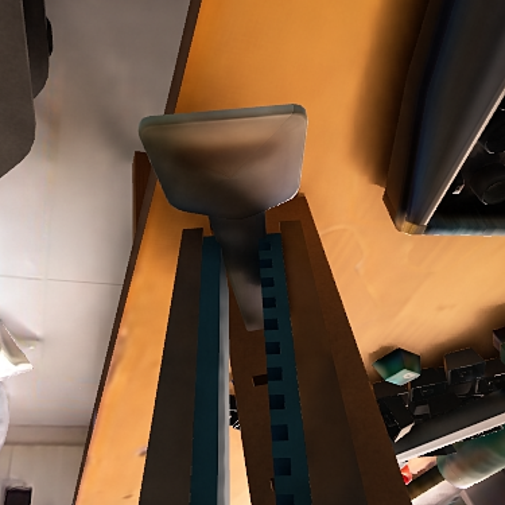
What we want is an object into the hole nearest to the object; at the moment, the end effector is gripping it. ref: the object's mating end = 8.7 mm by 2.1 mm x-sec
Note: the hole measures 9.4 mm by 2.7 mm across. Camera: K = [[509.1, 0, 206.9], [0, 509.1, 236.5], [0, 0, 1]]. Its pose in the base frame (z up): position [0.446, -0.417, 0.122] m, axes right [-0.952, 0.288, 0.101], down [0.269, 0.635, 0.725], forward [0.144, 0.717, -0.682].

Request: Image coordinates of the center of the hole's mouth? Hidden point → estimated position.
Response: x=270, y=378
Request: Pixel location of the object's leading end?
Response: x=258, y=327
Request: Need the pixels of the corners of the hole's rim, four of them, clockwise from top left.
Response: x=251, y=376, x=288, y=370, x=290, y=379, x=253, y=386
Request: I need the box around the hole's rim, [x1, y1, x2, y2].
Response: [251, 370, 290, 386]
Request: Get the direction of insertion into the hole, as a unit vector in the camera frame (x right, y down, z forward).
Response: [0.17, 0.66, 0.73]
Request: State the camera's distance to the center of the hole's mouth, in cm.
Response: 13.4 cm
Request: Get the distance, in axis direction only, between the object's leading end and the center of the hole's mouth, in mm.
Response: 22.7
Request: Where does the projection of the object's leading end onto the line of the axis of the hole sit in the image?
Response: x=262, y=330
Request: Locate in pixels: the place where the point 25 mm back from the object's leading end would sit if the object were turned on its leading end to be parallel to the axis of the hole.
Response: x=244, y=255
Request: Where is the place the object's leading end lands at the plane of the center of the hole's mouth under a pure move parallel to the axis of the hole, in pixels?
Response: x=267, y=375
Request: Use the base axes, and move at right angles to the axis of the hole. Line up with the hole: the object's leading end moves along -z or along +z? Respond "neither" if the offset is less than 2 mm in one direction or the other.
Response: neither
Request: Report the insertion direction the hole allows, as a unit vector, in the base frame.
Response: [0.12, 0.99, 0.00]
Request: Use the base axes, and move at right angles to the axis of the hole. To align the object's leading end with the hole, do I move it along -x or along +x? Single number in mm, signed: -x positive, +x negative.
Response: 0.7
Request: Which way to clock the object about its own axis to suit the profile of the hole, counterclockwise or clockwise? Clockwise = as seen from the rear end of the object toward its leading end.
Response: counterclockwise
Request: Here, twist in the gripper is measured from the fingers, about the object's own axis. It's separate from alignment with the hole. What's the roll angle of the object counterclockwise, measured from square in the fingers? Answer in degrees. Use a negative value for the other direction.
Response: 0.5
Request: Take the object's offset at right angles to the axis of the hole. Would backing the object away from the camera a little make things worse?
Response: Yes
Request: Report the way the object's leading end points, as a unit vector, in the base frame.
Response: [0.13, 0.99, -0.08]
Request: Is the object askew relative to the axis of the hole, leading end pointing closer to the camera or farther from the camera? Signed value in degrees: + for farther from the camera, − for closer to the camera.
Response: 4.4
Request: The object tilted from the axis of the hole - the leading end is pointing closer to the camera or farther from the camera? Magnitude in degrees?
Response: 4.4° farther
